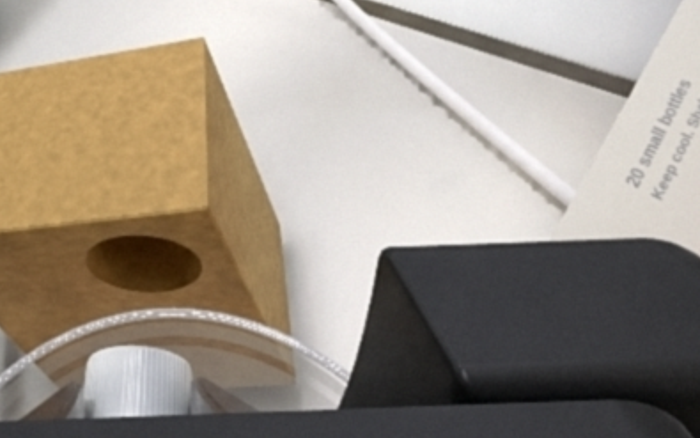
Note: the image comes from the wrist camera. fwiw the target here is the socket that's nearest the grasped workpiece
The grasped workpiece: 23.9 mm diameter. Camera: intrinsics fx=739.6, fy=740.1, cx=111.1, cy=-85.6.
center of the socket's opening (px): (143, 265)
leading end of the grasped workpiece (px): (139, 364)
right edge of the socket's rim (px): (202, 269)
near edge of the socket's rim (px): (144, 235)
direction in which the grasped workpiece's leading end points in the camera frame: [0.07, -0.63, 0.77]
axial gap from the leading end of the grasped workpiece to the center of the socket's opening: 21 mm
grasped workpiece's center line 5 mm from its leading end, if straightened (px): (137, 393)
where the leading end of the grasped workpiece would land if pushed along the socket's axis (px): (144, 261)
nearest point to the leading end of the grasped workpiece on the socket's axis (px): (138, 368)
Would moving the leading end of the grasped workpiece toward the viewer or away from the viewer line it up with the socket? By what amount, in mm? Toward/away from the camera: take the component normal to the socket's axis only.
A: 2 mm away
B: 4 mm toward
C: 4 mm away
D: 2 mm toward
A
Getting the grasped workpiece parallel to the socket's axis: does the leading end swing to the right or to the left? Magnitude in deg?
0 degrees
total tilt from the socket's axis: 1 degree
